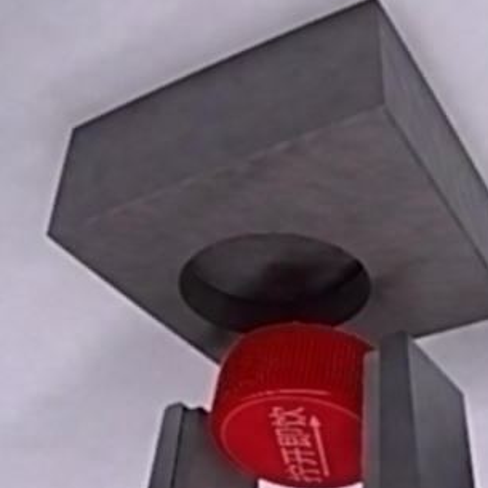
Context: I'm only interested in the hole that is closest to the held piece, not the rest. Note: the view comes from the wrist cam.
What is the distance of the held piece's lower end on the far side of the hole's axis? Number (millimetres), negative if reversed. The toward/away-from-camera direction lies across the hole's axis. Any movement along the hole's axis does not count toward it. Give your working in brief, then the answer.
Leading end at (310, 383), hole at (274, 290)
Gap along the axis ≈ 13.0 mm
Pushed straight in, it lands at (309, 315)
Its miss has a component of 25.1 px away from the camera
Scale that way ≈ 3.12 px/mm
Offset = 25.1 / 3.12 = 8.0 mm
So: 8.0
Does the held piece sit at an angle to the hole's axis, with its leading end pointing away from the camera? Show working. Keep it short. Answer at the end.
Leading end at (310, 383)
10 mm back along its center line: (302, 432)
If it were straight, that would be at (310, 440)
The difference has a component of 5.3 px towards the camera
At about 2.4 px/mm, that's 5.3 / 2.4 = 2.2 mm
Its tail end leans asin(2.2 / 10) = 13° that way, so its leading end points away from the camera
So: Yes
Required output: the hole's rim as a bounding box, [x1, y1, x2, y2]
[178, 232, 371, 337]
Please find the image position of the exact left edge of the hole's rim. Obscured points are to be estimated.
(178, 288)
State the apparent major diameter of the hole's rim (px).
193
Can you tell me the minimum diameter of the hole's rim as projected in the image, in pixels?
104
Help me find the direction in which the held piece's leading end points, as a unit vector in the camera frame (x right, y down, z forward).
[0.08, -0.64, 0.76]
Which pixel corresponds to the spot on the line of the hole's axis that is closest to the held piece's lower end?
(273, 360)
